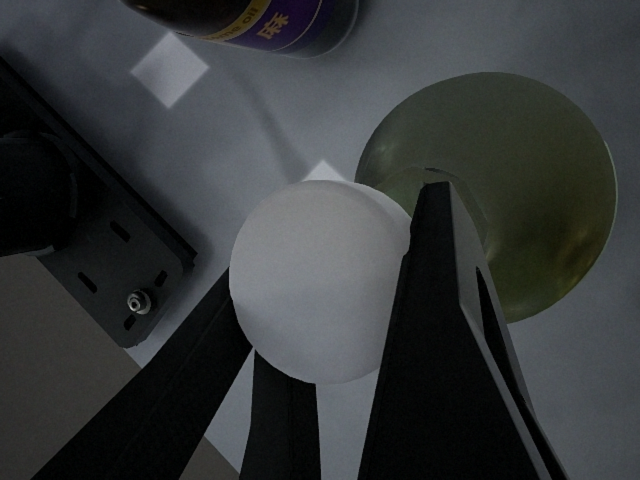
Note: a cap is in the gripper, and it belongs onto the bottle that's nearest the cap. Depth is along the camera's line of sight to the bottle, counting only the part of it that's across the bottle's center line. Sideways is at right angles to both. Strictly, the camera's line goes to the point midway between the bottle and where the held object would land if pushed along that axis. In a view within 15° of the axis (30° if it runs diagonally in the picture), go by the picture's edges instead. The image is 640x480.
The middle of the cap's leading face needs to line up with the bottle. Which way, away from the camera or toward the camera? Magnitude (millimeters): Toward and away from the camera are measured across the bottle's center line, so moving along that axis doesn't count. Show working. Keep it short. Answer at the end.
Leading end at [342, 275], bottle at [413, 237]
Gap along the axis ≈ 20.2 mm
Pushed straight on, it lands at [379, 254]
Its miss has a component of 37.5 px away from the camera
Scale that way ≈ 4.93 px/mm
Offset = 37.5 / 4.93 = 7.6 mm
Answer: 7.6 mm toward
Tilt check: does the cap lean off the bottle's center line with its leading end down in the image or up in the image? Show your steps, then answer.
Leading end at [342, 275]
10 mm back along its center line: [317, 282]
If it were straight, that would be at [319, 289]
The difference has a component of 6.8 px up in the image
At about 6.56 px/mm, that's 6.8 / 6.56 = 1.0 mm
Its rear end leans asin(1.0 / 10) = 6° that way, so its leading end points down in the image
Answer: Down
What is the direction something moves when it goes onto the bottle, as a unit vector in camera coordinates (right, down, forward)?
[0.39, -0.15, 0.91]
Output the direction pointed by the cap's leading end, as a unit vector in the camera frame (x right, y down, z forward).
[0.42, -0.05, 0.91]
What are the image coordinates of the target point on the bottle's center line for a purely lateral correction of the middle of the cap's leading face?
[380, 256]
